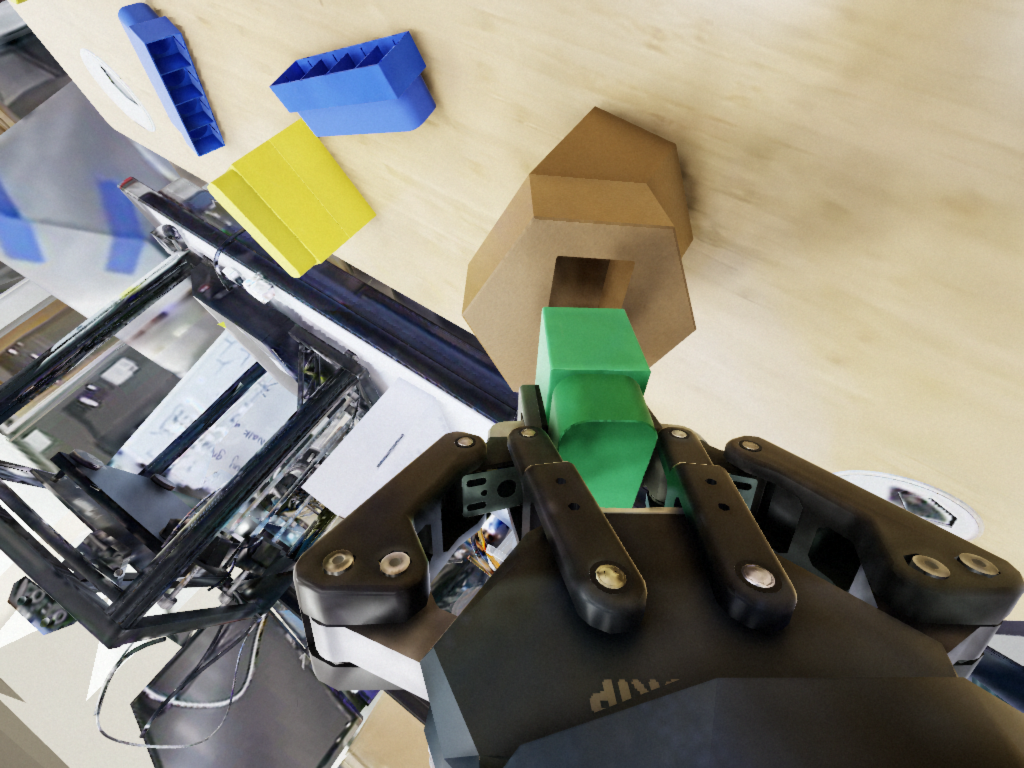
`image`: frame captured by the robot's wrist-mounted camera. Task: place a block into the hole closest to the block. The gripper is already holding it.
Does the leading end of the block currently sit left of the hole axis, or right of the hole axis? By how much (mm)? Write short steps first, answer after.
Leading end at [573, 373], hole at [581, 323]
Gap along the axis ≈ 27.0 mm
Pushed straight in, it lands at [566, 334]
Its miss has a component of 16.4 px left
Scale that way ≈ 2.2 px/mm
Offset = 16.4 / 2.2 = 7.5 mm
Answer: left, 7.5 mm

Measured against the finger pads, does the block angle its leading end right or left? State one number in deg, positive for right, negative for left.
0

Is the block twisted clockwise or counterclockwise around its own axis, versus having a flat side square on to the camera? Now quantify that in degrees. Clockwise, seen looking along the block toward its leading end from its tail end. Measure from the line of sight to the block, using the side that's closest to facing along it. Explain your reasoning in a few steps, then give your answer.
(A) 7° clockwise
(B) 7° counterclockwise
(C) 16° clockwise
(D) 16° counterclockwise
Across its leading end, its midline runs from [536, 372] to [609, 374]
Square to the camera, that would run from [536, 380] to [610, 366]
So it's rolled about 16° clockwise
Answer: C

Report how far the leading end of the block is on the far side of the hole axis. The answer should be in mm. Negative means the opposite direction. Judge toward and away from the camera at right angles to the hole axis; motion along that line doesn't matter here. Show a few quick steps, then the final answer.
Leading end at [573, 373], hole at [581, 323]
Gap along the axis ≈ 27.0 mm
Pushed straight in, it lands at [566, 334]
Its miss has a component of 7.8 px farther from the camera
Scale that way ≈ 1.73 px/mm
Offset = 7.8 / 1.73 = 4.5 mm
Answer: 4.5

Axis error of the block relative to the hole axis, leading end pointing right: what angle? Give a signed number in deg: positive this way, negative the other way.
-1

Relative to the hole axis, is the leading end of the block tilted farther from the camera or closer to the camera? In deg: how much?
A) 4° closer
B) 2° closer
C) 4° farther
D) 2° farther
C

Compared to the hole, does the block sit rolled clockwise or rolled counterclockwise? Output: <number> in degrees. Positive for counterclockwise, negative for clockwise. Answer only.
2

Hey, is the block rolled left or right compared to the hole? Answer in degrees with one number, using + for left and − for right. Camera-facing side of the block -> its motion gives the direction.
2
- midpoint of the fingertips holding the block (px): [576, 409]
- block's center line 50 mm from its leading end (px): [591, 467]
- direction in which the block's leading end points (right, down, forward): [-0.01, -0.64, 0.77]
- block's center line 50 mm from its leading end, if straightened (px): [589, 474]
